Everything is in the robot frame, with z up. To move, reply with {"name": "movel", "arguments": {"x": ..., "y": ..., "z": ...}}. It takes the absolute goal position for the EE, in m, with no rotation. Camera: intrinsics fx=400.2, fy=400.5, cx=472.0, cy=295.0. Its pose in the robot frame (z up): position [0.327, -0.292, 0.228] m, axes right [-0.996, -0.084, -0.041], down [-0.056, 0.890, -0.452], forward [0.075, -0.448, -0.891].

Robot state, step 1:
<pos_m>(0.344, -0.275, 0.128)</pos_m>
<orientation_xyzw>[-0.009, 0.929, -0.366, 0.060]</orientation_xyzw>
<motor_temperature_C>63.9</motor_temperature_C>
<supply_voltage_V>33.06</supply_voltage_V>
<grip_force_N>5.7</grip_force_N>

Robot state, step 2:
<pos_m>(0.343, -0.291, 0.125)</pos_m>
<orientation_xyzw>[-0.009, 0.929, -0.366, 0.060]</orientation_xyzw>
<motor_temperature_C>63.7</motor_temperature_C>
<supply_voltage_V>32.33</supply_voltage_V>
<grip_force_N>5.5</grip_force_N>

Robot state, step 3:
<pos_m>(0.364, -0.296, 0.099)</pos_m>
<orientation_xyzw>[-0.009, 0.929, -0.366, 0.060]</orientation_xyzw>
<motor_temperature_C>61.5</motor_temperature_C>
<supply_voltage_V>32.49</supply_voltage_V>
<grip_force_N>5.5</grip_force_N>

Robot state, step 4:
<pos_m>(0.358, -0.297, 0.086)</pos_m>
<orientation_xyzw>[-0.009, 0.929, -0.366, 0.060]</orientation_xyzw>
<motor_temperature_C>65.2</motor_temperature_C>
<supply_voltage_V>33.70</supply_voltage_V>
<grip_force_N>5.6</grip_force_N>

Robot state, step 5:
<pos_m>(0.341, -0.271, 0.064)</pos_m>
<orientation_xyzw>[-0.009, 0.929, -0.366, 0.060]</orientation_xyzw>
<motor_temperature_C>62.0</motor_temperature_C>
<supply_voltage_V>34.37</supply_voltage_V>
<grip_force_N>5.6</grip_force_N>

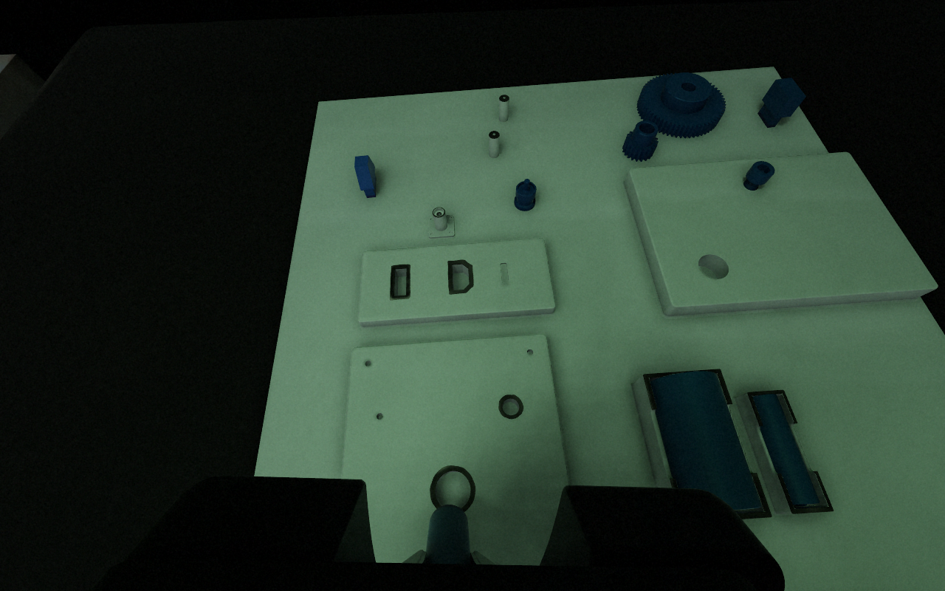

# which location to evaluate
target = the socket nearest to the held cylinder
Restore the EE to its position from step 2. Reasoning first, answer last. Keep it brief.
Now at (0.341, -0.271, 0.064)
Move by (0.002, -0.020, 0.061)
x: 0.341 + 0.002 = 0.343
y: -0.271 - 0.020 = -0.291
z: 0.064 + 0.061 = 0.125
Answer: {"name": "movel", "arguments": {"x": 0.343, "y": -0.291, "z": 0.125}}

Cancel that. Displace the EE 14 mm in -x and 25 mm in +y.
{"name": "movel", "arguments": {"x": 0.327, "y": -0.246, "z": 0.064}}
